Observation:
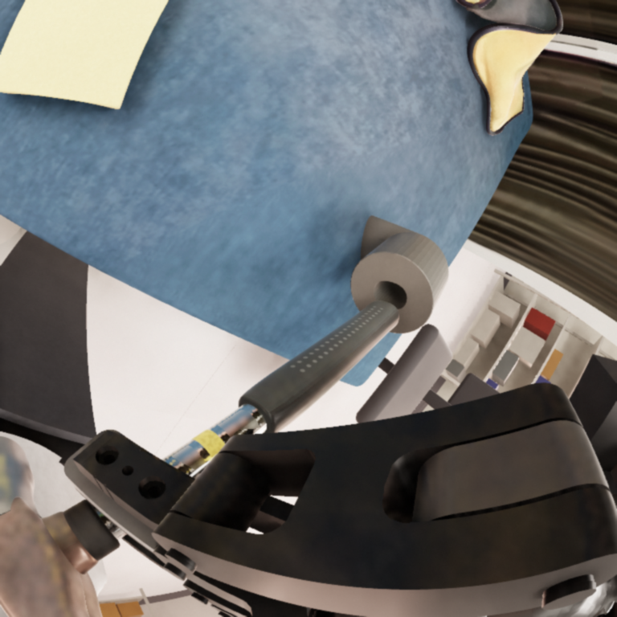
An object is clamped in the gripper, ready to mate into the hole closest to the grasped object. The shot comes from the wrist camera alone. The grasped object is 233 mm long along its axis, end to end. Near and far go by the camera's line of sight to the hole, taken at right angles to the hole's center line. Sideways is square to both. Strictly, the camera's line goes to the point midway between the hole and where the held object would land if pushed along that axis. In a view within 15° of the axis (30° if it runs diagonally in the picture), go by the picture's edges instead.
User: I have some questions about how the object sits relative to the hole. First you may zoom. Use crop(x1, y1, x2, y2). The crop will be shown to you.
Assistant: crop(280, 260, 450, 430)
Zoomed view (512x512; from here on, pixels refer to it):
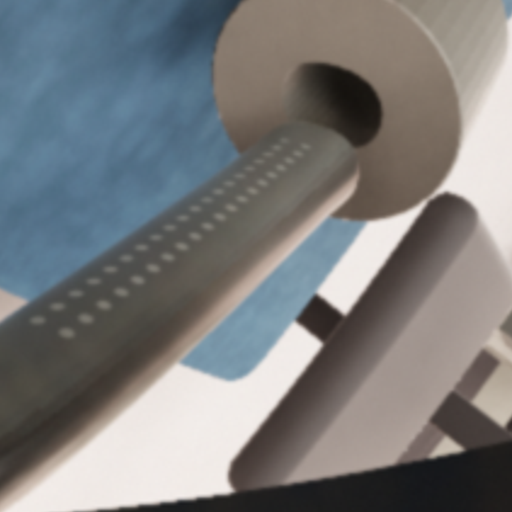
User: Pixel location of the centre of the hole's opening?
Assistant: (330,105)
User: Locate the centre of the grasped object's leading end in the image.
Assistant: (314,160)
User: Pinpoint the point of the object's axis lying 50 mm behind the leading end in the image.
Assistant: (218,241)
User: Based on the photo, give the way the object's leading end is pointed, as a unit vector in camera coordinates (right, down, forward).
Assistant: [0.56, -0.28, 0.78]
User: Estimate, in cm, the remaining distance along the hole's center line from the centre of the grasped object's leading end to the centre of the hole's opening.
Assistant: 1.13 cm
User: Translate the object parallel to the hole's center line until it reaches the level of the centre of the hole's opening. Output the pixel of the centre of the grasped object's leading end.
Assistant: (332,137)
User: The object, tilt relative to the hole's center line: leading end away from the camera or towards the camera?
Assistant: away
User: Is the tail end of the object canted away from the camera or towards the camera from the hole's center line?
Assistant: towards
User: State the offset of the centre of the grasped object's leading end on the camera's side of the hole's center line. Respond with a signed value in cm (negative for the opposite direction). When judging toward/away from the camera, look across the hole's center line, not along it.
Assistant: -0.67
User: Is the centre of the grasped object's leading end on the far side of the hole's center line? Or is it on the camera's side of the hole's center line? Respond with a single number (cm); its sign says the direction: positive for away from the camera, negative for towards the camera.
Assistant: 0.67
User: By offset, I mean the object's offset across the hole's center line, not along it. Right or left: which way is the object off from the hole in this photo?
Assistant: It's off to the right.
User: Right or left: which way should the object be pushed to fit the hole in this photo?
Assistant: It should be pushed to the left.
